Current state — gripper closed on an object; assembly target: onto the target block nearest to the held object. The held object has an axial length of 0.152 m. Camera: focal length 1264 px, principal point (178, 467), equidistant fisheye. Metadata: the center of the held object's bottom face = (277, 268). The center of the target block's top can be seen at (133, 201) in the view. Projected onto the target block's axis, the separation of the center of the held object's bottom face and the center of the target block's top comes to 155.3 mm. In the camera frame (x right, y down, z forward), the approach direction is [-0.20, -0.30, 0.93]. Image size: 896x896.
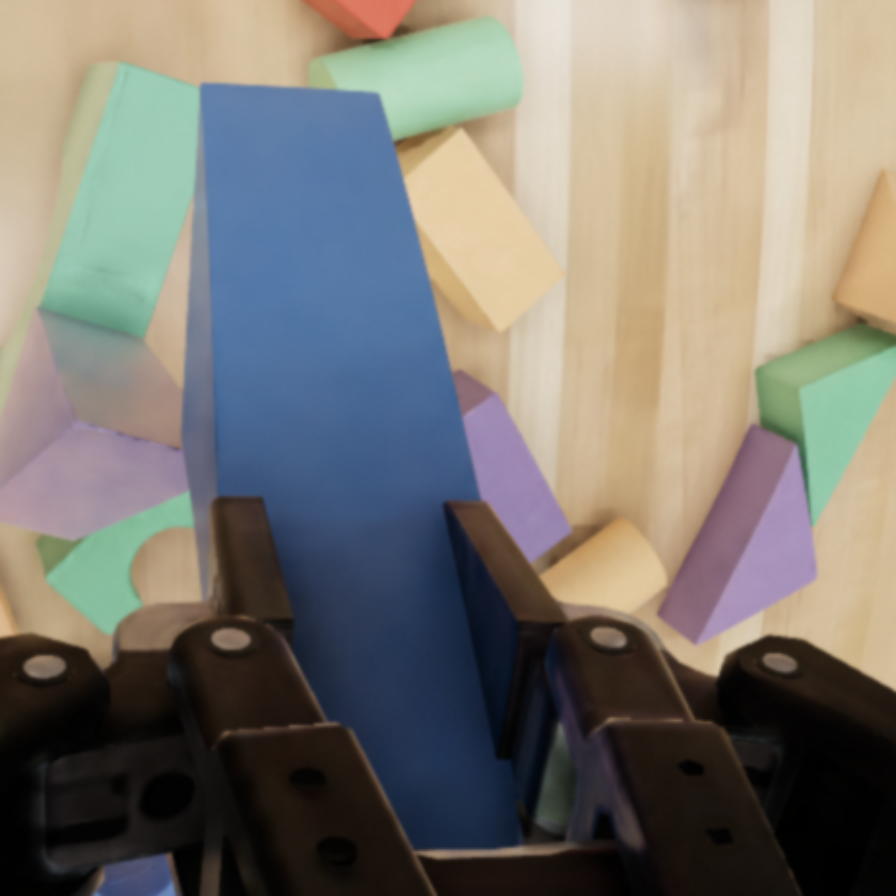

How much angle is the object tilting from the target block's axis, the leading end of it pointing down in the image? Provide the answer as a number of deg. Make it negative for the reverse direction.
-3
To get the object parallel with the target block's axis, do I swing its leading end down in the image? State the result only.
Yes
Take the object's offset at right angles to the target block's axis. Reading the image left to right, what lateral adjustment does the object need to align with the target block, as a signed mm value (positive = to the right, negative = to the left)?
-4.6 mm
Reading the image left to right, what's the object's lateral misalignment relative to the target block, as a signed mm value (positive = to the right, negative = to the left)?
+4.6 mm
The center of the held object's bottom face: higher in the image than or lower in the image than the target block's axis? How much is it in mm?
2.3 mm higher
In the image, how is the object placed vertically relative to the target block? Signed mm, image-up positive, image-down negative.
+2.3 mm
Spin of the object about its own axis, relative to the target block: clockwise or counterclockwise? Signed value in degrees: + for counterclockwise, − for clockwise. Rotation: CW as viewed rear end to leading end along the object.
16
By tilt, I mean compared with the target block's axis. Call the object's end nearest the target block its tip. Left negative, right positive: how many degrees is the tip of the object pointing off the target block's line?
9°
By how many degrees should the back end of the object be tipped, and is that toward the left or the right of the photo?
9°, toward the right.
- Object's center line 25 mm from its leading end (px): (292, 295)
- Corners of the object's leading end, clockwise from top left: (199, 80), (378, 92), (347, 443), (180, 437)
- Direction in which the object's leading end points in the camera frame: [-0.04, -0.36, 0.93]
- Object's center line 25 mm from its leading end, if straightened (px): (313, 288)
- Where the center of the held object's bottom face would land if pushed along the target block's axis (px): (147, 194)
